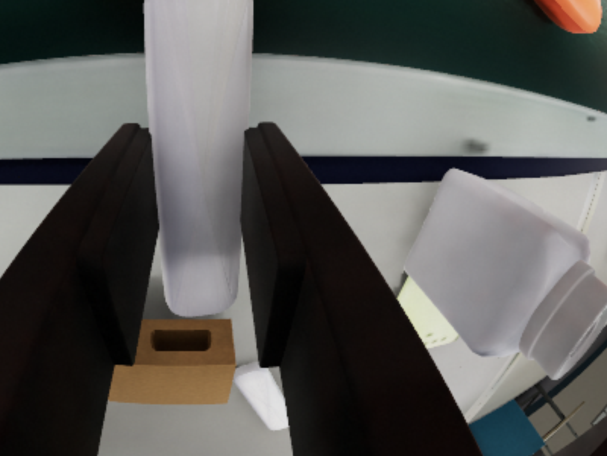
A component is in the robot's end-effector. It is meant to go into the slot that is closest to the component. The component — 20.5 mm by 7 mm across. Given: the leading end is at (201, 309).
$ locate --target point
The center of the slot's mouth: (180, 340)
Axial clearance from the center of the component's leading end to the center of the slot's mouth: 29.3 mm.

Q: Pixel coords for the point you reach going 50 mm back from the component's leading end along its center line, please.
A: (199, 153)
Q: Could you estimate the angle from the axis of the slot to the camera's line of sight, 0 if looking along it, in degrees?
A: 27.1 degrees
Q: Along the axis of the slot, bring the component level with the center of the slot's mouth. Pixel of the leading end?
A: (201, 351)
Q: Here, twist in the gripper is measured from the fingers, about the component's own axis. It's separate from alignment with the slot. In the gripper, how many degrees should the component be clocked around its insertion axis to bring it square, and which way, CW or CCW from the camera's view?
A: 9.8° CW
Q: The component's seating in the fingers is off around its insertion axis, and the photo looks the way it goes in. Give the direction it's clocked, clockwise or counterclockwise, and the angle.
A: counterclockwise, 9.8°
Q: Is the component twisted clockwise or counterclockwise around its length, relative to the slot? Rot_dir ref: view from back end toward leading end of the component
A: counterclockwise
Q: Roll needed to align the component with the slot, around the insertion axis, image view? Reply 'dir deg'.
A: cw 7.4
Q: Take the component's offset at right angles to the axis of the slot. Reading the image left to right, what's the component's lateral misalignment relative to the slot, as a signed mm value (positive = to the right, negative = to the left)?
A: +7.4 mm
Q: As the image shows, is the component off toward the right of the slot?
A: Yes
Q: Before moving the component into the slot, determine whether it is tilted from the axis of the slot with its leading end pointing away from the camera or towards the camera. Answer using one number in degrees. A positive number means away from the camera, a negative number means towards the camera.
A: -7.3
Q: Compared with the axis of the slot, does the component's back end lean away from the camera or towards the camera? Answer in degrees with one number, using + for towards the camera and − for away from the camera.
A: -7.3
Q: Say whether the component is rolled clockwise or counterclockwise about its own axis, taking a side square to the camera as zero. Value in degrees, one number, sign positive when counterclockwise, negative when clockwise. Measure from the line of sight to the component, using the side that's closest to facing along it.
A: +8.2
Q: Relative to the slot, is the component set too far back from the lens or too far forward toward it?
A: Too far forward toward the lens, 4.9 mm.
